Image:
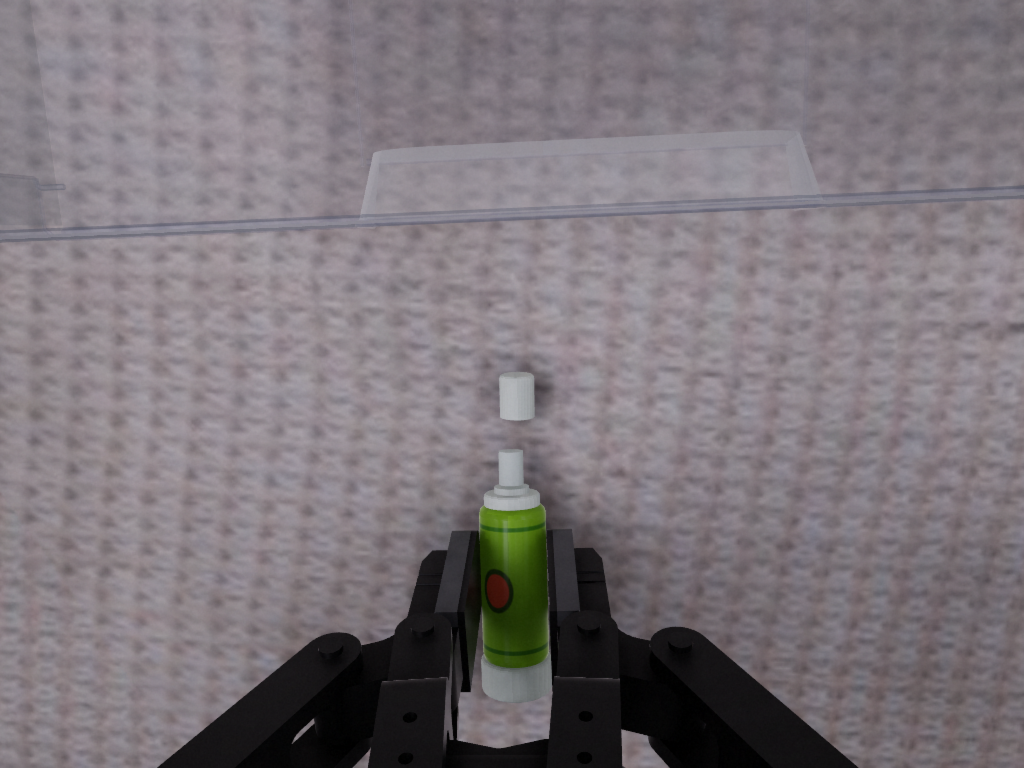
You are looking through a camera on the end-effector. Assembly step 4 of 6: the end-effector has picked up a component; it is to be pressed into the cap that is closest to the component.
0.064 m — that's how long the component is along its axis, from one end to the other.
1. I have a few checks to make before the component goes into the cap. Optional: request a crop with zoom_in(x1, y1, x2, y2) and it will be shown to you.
zoom_in(390, 350, 620, 580)
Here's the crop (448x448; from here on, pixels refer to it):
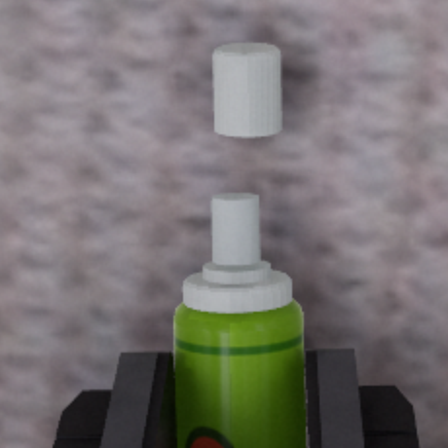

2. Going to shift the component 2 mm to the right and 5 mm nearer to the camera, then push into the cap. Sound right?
Not yet. That move goes the wrong way. Tilt the component's rear end 7° further from the camera, pivoting on its leading end. Shift the component 2 mm to the right and 5 mm further from the camera. Then push it straight in.

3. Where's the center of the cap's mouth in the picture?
(247, 129)

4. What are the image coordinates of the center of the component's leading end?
(235, 196)

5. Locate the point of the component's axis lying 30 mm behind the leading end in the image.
(241, 415)

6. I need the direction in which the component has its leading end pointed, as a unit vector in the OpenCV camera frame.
[-0.03, -1.00, -0.07]

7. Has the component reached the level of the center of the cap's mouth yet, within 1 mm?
No

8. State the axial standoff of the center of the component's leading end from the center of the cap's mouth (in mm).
8 mm

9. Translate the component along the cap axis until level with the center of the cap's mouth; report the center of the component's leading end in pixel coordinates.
(234, 137)
